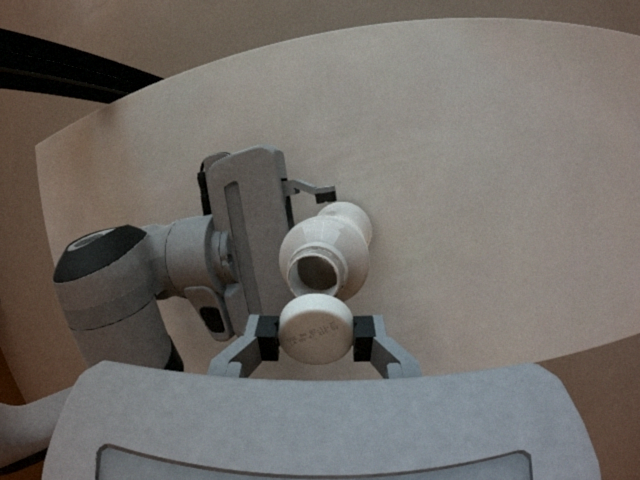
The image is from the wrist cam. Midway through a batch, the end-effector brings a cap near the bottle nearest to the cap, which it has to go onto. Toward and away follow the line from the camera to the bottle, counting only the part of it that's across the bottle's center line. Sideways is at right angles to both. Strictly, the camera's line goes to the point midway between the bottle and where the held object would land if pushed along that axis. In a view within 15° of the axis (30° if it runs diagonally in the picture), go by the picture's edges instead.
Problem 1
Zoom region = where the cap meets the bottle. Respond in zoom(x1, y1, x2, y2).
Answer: zoom(250, 230, 410, 390)
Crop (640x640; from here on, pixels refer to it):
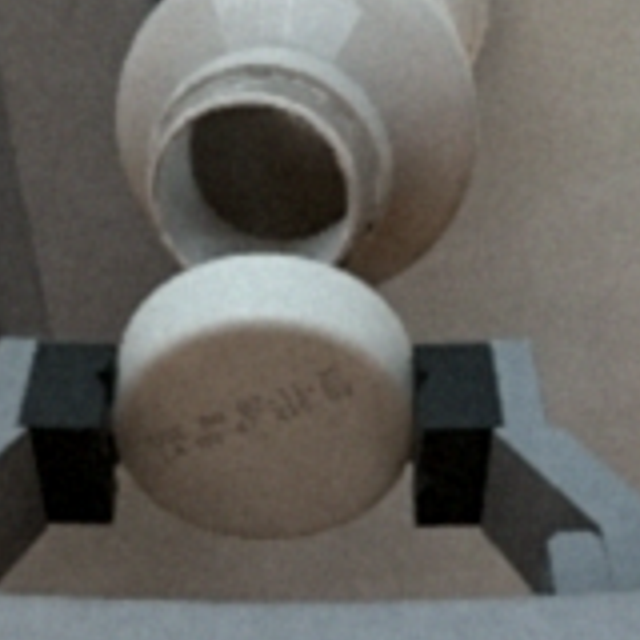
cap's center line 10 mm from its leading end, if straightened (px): (251,410)
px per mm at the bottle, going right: 6.6
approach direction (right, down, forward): [0.17, -0.20, 0.96]
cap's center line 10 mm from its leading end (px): (264,424)
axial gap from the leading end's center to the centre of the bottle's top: 33 mm
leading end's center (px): (266,375)
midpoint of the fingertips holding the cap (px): (265,373)
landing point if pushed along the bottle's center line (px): (304,282)
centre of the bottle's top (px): (251,200)
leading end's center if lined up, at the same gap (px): (202,281)
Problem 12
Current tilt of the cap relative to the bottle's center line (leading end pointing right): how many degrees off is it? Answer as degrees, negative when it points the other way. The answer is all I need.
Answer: -13
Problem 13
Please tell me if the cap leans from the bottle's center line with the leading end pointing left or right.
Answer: left
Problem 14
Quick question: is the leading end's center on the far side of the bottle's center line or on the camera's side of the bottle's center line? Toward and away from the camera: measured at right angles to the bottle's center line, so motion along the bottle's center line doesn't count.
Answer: far side
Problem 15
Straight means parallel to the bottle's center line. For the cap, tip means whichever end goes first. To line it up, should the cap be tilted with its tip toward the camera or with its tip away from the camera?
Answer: Tilt it 7° with its tip away from the camera.
